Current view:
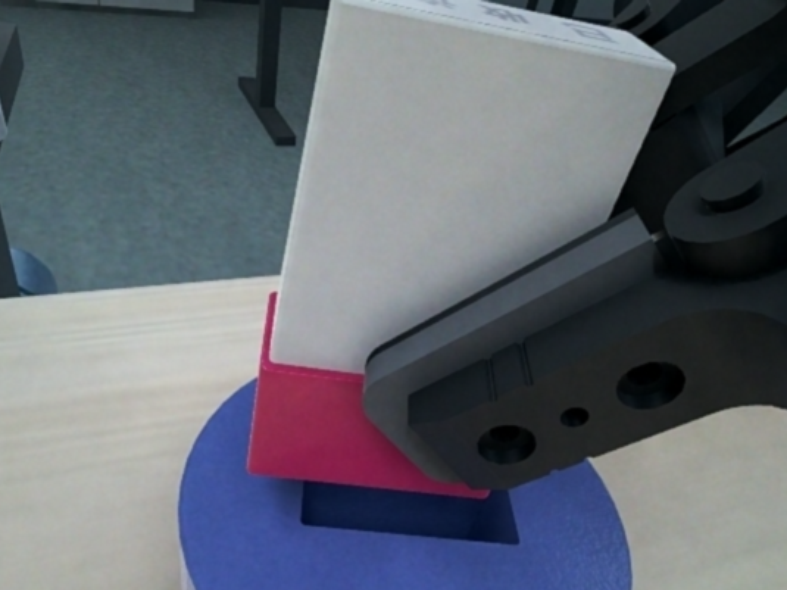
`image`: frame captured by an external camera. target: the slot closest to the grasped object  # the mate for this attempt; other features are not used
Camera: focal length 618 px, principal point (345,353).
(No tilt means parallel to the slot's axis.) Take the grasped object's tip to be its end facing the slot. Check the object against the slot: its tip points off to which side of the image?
Left
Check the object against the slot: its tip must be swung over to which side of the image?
Right
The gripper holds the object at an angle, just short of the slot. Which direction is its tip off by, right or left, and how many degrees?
Left, 2 degrees
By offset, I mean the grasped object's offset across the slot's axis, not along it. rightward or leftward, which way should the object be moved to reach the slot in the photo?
rightward
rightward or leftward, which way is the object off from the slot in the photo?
leftward
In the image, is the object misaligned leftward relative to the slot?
Yes
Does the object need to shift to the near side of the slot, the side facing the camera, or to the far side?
far
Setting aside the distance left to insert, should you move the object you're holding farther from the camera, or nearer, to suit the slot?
Farther
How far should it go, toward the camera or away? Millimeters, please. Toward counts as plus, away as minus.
-5.1 mm
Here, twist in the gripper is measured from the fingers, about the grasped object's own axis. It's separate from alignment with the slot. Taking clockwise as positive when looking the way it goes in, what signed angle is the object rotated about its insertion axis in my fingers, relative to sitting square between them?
-5°
